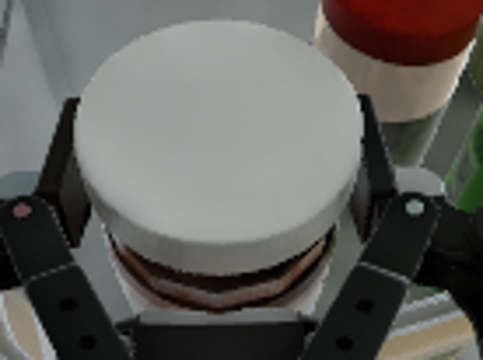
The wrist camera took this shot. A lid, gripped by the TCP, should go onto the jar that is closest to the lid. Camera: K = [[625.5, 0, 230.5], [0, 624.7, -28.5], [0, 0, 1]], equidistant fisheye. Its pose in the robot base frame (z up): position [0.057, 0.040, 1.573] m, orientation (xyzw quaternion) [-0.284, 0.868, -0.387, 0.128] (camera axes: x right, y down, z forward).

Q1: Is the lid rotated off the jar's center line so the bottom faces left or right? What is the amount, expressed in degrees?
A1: 1° left
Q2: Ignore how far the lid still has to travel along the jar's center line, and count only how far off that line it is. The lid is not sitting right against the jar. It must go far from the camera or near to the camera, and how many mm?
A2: Near to the camera, by 2.6 mm.
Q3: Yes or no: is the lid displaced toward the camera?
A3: No
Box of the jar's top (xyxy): [103, 91, 335, 293]
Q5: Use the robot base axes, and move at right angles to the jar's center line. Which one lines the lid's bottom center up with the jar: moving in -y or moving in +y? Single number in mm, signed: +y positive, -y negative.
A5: 2.1
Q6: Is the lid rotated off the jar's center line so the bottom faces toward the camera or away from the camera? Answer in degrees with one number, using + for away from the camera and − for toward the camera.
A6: -4
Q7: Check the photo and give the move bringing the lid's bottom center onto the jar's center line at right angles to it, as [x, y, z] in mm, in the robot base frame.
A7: [-1.5, 2.1, 0.0]
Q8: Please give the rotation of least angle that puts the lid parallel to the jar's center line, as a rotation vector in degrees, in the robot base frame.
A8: [-4, -2, 0]
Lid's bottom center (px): [219, 151]
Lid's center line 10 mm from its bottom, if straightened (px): [218, 131]
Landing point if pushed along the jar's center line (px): [220, 175]
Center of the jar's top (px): [219, 183]
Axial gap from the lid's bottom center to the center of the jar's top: 13.2 mm
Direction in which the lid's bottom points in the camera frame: [-0.01, 0.79, 0.61]
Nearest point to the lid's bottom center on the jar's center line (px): [218, 159]
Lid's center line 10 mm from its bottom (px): [218, 129]
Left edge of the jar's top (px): [102, 184]
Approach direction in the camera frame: [0.00, 0.74, 0.67]
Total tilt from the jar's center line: 4°
